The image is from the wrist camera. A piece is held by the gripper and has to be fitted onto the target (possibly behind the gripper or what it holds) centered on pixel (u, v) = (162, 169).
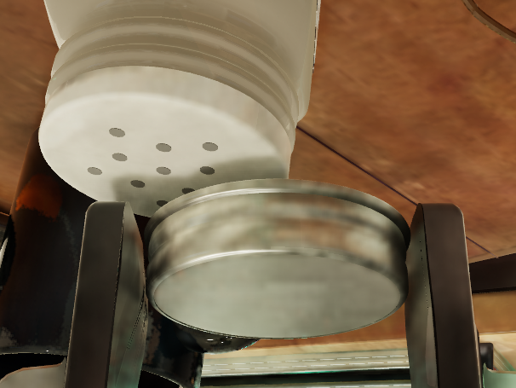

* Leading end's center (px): (276, 239)
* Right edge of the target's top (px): (287, 188)
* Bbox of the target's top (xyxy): [36, 95, 287, 225]
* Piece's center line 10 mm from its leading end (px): (276, 295)
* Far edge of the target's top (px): (162, 222)
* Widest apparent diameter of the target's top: 253 px
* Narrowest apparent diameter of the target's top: 120 px
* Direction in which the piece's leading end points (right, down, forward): [0.01, -0.91, 0.40]
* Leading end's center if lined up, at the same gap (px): (159, 186)
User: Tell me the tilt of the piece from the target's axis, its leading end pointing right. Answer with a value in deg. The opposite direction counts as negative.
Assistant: -6
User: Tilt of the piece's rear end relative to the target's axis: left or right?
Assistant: Right
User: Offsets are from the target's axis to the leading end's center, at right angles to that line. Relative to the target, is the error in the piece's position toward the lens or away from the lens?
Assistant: Away from the lens
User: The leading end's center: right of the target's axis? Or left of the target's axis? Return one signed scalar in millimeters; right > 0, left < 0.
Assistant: 19.9
